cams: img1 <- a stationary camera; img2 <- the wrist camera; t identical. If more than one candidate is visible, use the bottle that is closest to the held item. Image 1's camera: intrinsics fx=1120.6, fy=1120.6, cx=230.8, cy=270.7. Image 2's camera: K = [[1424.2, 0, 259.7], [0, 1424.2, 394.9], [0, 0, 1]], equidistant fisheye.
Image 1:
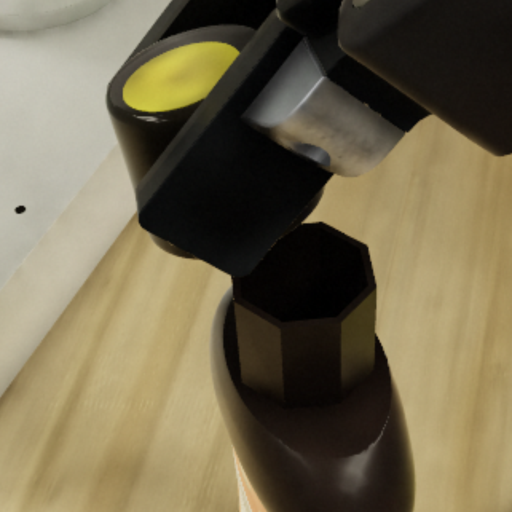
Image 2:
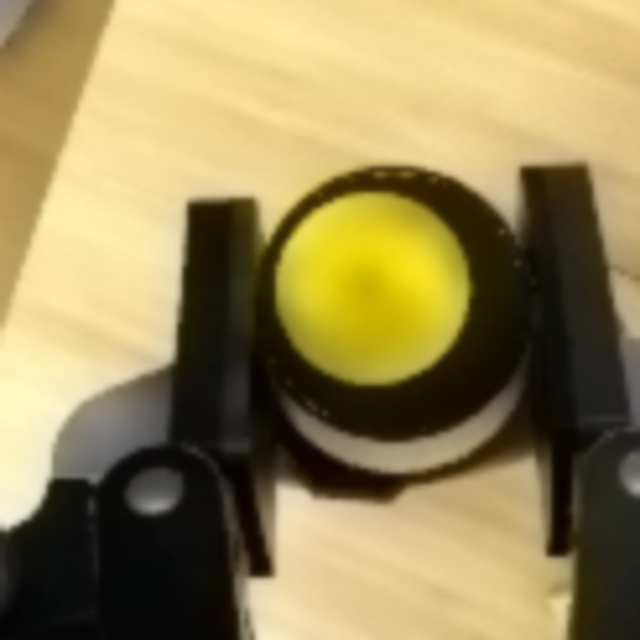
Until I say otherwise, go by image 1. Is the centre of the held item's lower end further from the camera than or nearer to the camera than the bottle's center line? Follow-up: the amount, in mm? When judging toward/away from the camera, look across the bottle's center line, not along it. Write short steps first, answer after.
Image 1: leading end at [235, 199], bottle at [302, 273]
Image 2: leading end at [397, 336], bottle at [355, 406]
Let g be the gap along the axis, d the offset away from image 1's camera, and s the offset to the right in image 1
s ≈ -10.7 mm
In image 1 it looks 12.9 mm out along the axis: 0.69 g + 0.72 d + 0.03 s = 12.9
In image 2 it looks -8.5 mm out along the axis: 0.23 g - 0.79 d + 0.57 s = -8.5
Solving: g = 12.3 mm, d = 6.6 mm
So: 6.6 mm further
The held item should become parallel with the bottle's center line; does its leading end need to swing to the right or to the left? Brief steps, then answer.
Leading end at [235, 199]
20 mm back along its center line: [199, 101]
If it were straight, that would be at [227, 106]
The difference has a component of 27.6 px to the left
At about 6.29 px/mm, that's 27.6 / 6.29 = 4.4 mm
Its tail end leans asin(4.4 / 20) = 13° that way, so its leading end points to the right
So: Left
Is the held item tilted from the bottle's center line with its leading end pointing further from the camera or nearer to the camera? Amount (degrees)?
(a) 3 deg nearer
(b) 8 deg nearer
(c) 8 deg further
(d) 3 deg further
b
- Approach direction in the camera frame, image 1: [0.07, 0.69, 0.72]
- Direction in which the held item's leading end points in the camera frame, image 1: [0.29, 0.75, 0.60]
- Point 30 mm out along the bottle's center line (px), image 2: [298, 438]
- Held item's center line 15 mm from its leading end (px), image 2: [395, 316]
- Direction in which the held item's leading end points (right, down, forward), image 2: [0.11, 0.10, 0.99]
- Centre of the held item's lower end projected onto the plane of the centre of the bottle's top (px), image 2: [414, 329]
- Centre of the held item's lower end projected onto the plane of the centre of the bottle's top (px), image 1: [240, 249]
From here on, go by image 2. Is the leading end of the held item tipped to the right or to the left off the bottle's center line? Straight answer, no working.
Left
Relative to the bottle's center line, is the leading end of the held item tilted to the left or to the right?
Left
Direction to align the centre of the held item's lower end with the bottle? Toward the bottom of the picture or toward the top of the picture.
Down
